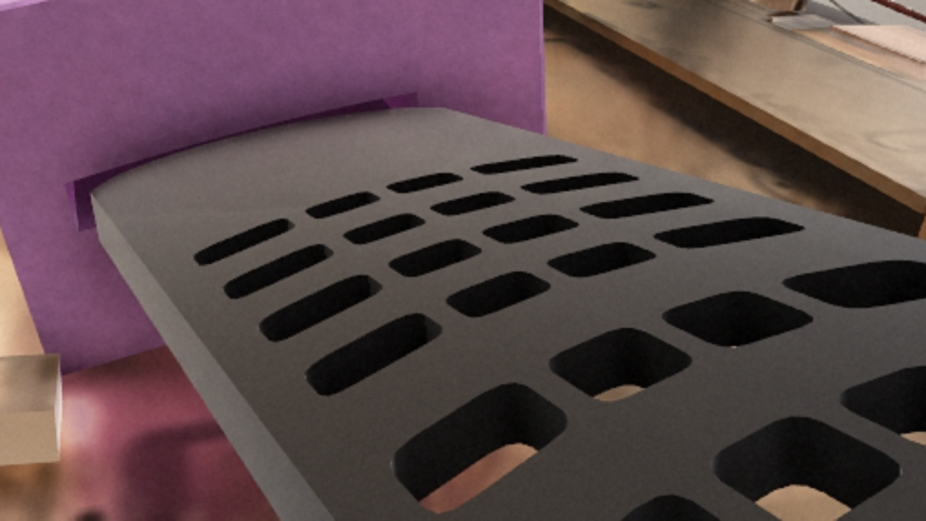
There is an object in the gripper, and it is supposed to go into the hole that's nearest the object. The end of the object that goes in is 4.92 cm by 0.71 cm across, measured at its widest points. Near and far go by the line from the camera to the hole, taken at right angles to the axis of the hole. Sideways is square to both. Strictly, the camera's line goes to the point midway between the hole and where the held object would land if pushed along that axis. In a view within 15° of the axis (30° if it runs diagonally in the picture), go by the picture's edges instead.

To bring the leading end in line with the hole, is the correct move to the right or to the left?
left
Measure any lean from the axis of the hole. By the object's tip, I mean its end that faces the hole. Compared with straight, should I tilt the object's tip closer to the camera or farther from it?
Closer to the camera.
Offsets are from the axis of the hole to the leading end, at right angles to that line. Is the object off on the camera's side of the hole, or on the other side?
the camera's side
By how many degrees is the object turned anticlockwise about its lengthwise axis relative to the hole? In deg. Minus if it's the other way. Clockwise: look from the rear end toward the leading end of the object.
-5
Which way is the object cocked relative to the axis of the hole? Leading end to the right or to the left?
left
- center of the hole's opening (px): [250, 157]
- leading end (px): [260, 155]
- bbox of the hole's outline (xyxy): [63, 94, 421, 227]
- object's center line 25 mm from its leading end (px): [339, 199]
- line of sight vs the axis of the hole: 28°
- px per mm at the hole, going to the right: 7.2
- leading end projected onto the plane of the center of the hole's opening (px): [256, 148]
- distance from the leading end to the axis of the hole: 0.2 cm
